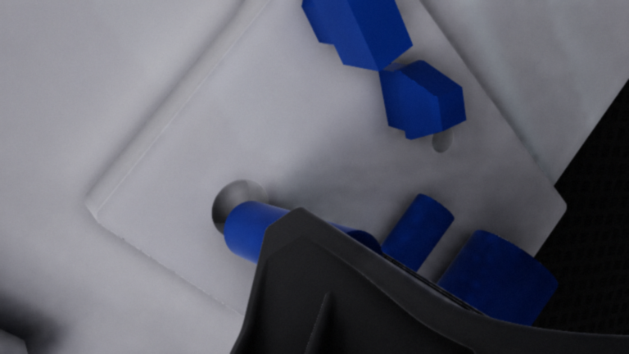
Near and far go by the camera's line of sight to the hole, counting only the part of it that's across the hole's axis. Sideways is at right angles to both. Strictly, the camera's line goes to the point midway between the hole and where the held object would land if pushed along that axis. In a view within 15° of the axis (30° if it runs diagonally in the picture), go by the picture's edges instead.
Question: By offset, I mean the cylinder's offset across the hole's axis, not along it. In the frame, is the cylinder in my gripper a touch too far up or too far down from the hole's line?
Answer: down
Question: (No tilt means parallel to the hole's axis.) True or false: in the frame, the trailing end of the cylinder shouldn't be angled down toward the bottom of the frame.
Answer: False
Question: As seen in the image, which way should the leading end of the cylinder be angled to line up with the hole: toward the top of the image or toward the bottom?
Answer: top
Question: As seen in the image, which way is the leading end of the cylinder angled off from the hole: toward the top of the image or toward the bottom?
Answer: bottom
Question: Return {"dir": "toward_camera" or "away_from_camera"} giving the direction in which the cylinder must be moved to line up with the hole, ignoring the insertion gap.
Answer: {"dir": "toward_camera"}
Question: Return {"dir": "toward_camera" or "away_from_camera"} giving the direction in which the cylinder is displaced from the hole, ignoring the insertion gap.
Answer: {"dir": "away_from_camera"}
